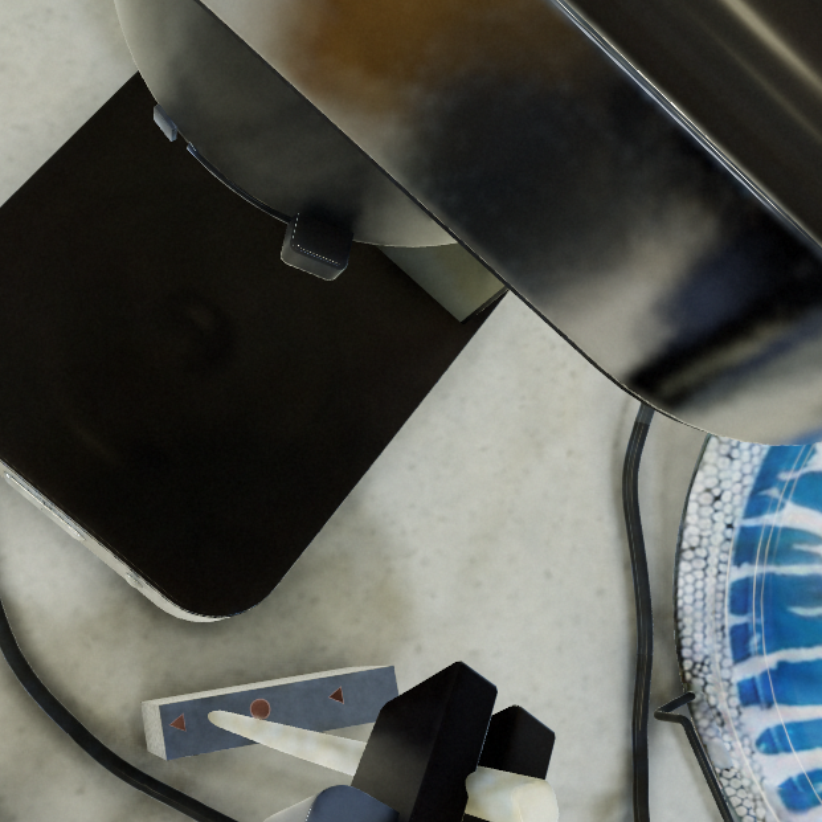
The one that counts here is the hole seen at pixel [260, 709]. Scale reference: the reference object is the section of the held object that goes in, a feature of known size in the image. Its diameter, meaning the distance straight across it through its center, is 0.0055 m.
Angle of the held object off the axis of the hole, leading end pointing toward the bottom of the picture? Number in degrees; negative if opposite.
-1
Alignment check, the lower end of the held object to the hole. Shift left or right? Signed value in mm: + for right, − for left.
21
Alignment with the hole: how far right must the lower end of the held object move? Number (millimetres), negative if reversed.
21
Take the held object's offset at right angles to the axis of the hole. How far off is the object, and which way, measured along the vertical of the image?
2 mm toward the bottom
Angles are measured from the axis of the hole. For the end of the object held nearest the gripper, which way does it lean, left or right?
left
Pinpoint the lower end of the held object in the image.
[211, 715]
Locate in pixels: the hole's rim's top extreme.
[260, 699]
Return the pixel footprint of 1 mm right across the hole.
2.6
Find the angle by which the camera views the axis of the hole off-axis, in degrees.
15
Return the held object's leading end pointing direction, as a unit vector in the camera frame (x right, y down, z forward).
[-0.19, 0.11, 0.97]
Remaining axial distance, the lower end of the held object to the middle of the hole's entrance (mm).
Hard to tell from nearly end-on: probably 0 to 21 mm. A look from the side would help.
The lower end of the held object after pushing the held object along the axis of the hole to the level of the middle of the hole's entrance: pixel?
[204, 714]
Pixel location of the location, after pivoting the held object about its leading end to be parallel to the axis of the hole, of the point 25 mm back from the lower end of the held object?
[226, 718]
